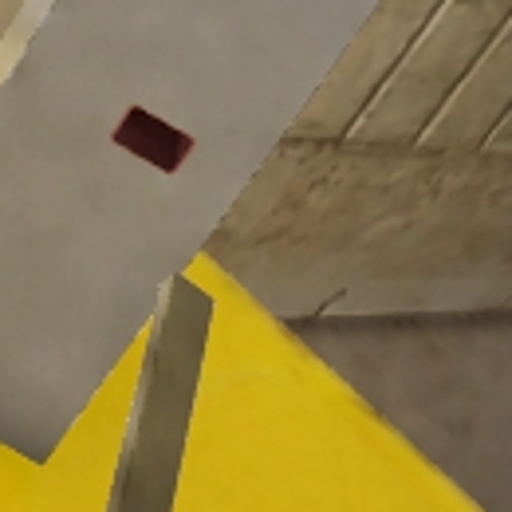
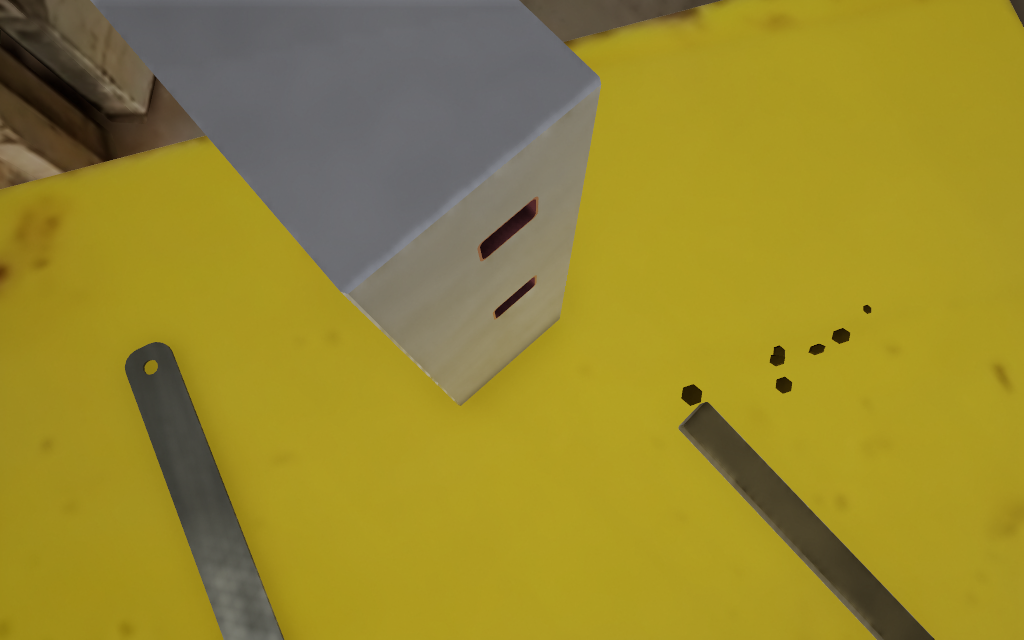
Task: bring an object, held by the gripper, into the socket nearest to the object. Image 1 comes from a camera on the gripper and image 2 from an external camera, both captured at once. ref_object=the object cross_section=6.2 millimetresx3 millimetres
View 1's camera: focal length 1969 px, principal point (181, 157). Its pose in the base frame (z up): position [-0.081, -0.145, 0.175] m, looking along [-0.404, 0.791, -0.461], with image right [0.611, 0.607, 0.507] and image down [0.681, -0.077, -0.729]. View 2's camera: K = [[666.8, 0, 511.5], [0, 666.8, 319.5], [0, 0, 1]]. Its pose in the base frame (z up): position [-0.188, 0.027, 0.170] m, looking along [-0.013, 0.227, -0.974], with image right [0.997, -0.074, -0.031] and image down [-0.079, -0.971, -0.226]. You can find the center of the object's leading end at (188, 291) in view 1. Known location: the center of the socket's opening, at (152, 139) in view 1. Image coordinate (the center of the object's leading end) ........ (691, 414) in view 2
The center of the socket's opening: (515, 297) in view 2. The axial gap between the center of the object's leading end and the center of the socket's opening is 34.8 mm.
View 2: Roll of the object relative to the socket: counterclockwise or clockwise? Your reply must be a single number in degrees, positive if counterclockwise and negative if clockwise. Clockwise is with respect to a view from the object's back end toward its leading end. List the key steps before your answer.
Across its leading end, its midline runs from (679, 426) to (703, 401)
Matched to the socket, that would run from (678, 427) to (705, 401)
So it's rolled about 9° clockwise
So: -9

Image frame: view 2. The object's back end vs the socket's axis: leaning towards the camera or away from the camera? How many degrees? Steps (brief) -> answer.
If it were straight, the object would be seen about 95° from end-on
It's seen about 100° from end-on
Its back end leans 100 - 95 = 5° away from the camera, so its leading end points towards the camera
So: 5° away

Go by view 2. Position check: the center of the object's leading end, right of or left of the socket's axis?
right

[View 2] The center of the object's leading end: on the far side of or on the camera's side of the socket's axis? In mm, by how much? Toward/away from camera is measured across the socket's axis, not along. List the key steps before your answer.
View 2: leading end at (691, 414), socket at (515, 297)
View 1: leading end at (188, 291), socket at (152, 139)
Let g be the gap along the axis, d the offset away from view 2's camera, and s the offset to the right in view 2
s ≈ 8.4 mm
In view 2 it looks 33.6 mm out along the axis: 0.98 g + 0.21 d - 0.01 s = 33.6
In view 1 it looks 15.8 mm out along the axis: 0.48 g + 0.87 d + 0.09 s = 15.8
Solving: g = 34.8 mm, d = -1.9 mm
So: 1.9 mm to the camera's side
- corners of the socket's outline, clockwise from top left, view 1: (134, 104), (195, 140), (171, 174), (110, 139)
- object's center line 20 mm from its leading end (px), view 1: (163, 402)
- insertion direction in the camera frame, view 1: [0.11, -0.47, 0.87]
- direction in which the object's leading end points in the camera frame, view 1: [0.14, -0.54, 0.83]
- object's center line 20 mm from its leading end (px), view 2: (779, 506)
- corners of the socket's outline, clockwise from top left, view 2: (494, 310), (534, 275), (534, 285), (496, 318)
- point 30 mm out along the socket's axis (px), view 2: (633, 425)
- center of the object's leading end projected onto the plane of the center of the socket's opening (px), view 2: (548, 263)
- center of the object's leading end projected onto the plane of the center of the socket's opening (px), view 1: (217, 149)

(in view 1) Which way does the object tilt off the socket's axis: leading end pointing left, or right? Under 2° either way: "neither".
neither
